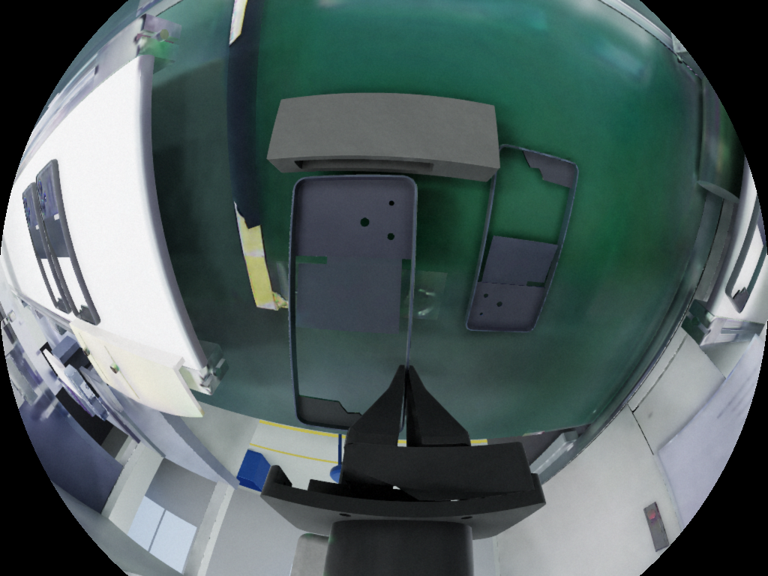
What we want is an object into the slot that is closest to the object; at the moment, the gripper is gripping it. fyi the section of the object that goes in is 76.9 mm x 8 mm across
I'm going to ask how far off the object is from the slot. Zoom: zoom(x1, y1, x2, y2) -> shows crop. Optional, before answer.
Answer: zoom(180, 80, 540, 440)
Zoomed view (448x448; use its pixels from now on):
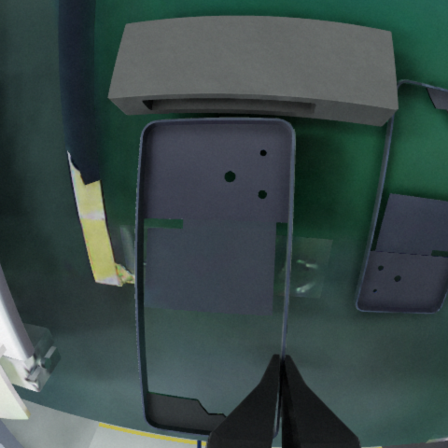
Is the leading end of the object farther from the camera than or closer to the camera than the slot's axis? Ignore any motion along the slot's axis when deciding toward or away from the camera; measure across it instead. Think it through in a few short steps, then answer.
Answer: Leading end at (217, 119), slot at (227, 103)
Gap along the axis ≈ 4.2 mm
Pushed straight in, it lands at (217, 111)
Its miss has a component of 8.2 px farther from the camera
Scale that way ≈ 0.82 px/mm
Offset = 8.2 / 0.82 = 10.0 mm
Answer: Farther
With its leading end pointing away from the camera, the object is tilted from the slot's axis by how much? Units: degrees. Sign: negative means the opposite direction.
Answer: -2
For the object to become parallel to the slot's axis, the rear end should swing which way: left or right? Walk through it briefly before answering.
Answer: Leading end at (217, 119)
50 mm back along its center line: (211, 219)
If it were straight, that would be at (208, 219)
The difference has a component of 3.3 px right
At about 2.11 px/mm, that's 3.3 / 2.11 = 1.6 mm
Its rear end leans asin(1.6 / 50) = 2° that way, so its leading end points left
Answer: Left
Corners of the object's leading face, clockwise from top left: (149, 119), (288, 117), (287, 122), (154, 123)
